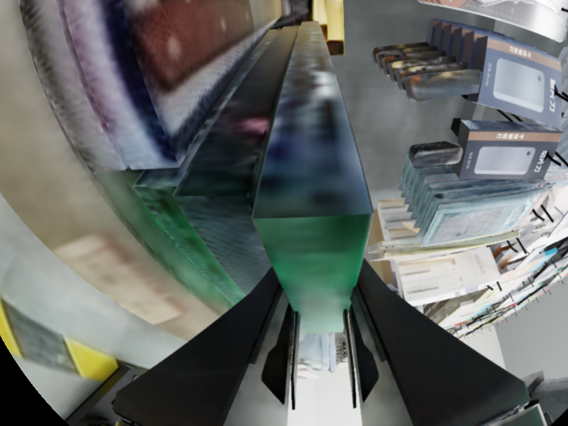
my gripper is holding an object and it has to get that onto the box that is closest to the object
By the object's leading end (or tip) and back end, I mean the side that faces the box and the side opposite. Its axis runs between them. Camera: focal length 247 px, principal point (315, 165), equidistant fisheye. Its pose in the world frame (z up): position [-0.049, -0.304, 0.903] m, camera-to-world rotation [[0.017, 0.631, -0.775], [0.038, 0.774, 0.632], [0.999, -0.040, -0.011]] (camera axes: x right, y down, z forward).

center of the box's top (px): (297, 111)
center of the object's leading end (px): (300, 111)
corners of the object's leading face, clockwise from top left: (301, 21), (306, 99), (304, 340), (249, 216)
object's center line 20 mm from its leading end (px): (325, 110)
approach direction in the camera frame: [-1.00, 0.04, 0.01]
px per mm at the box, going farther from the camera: 0.1
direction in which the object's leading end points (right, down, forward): [-1.00, 0.05, 0.01]
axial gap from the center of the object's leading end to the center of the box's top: 3.7 mm
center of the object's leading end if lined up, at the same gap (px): (301, 111)
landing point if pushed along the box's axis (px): (296, 111)
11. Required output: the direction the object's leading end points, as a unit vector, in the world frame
[0.00, 0.01, -1.00]
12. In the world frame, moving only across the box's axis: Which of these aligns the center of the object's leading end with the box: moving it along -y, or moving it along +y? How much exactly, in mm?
+y, 6.2 mm
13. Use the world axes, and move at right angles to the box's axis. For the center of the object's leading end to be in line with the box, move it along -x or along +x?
-x
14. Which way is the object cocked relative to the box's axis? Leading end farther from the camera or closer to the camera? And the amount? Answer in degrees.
0°
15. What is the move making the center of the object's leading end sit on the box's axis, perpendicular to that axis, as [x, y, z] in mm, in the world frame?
[-12.4, 6.2, 0.0]
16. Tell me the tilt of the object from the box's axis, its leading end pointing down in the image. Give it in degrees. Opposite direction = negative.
+1
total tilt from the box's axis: 1°
